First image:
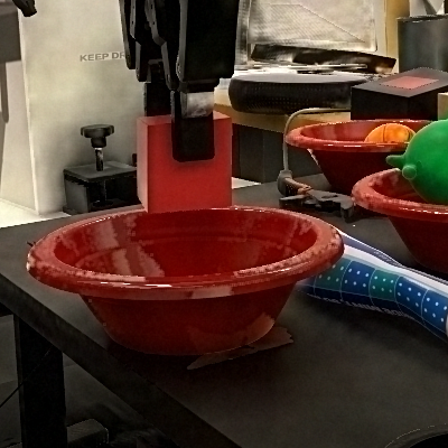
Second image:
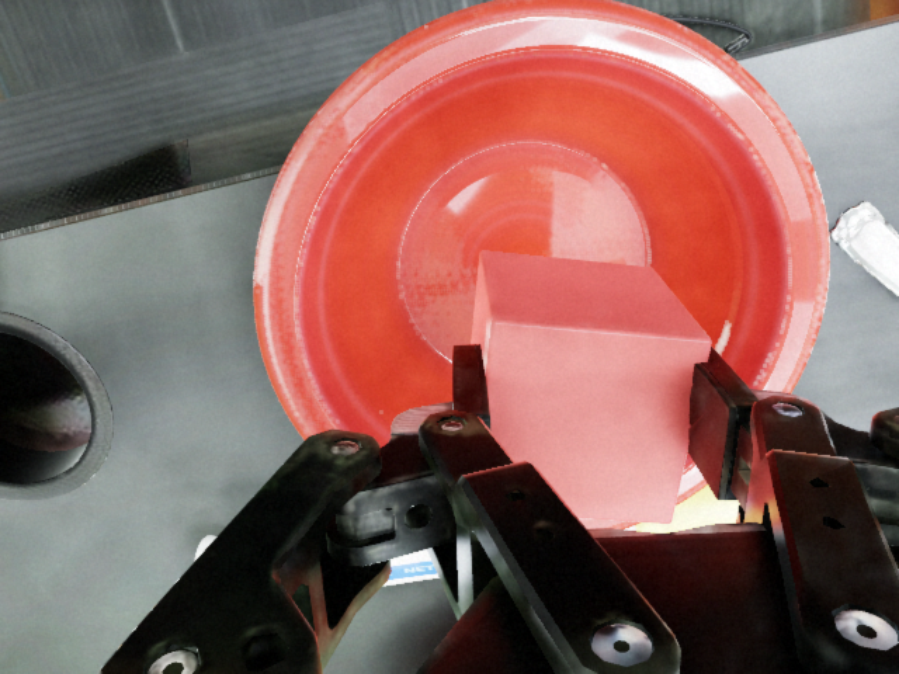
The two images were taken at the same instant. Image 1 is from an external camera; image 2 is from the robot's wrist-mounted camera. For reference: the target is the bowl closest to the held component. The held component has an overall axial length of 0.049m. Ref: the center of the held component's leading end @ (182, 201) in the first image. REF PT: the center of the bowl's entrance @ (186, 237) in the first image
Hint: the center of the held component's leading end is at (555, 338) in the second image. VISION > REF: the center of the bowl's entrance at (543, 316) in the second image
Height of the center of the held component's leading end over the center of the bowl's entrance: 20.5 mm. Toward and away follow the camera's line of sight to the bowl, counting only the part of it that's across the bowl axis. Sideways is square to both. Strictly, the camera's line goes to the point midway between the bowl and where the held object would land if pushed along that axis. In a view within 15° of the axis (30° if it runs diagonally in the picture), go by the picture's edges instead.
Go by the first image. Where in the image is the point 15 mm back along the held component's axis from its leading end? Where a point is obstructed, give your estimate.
(181, 175)

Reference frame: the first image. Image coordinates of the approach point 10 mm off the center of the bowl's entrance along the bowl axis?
(185, 220)

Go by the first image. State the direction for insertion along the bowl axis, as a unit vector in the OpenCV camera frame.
[0.05, 0.99, 0.11]

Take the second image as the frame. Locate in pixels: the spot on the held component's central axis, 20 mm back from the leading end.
(567, 368)

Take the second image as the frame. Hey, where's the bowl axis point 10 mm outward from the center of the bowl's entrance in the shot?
(547, 328)

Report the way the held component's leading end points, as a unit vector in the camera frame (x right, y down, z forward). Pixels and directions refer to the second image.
[-0.01, -0.38, 0.93]

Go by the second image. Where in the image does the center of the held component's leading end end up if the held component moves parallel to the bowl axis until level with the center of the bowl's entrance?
(544, 313)

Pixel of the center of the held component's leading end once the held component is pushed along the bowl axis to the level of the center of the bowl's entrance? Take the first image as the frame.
(184, 237)

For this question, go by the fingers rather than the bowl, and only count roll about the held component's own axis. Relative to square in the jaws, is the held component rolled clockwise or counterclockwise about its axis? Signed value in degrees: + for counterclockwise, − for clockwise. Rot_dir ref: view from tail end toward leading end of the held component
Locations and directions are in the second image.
-8.5

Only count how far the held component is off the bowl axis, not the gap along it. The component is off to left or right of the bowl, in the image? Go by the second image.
Right

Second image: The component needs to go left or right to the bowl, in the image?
Left

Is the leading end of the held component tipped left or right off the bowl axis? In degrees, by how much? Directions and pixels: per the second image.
0.5° right
